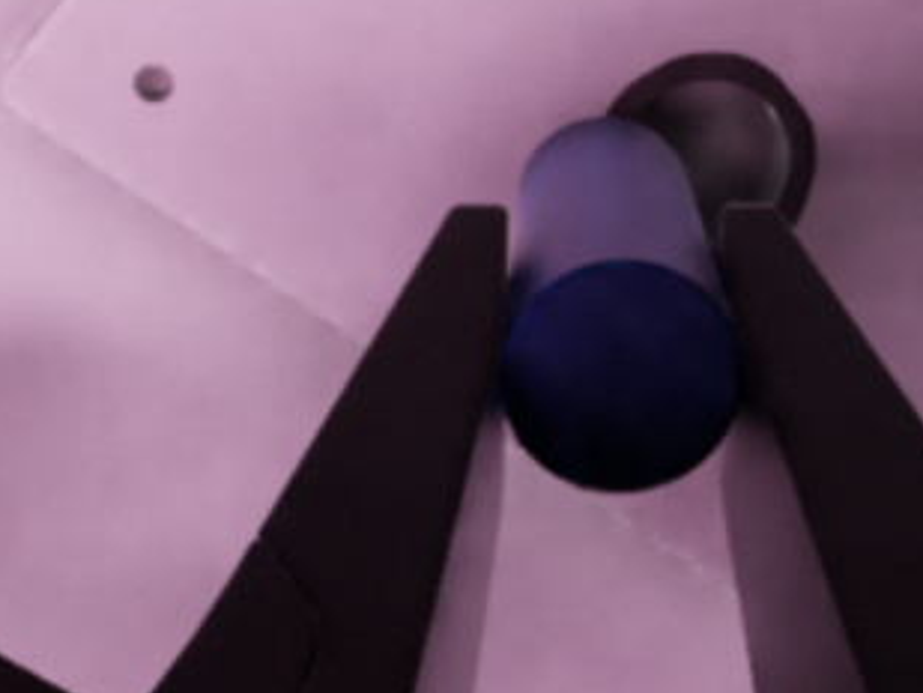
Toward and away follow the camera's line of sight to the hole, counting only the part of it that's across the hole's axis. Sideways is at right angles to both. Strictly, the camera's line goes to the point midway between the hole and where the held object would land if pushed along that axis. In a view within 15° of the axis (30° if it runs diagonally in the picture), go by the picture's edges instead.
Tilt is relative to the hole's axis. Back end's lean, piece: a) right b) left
b
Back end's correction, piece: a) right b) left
a
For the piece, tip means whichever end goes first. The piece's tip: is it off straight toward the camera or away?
Away, by 8°.
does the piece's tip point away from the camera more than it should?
yes
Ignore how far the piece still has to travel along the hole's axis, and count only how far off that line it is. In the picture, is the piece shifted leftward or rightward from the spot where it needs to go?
It's shifted leftward.
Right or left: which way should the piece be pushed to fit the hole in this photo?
It should be pushed to the right.
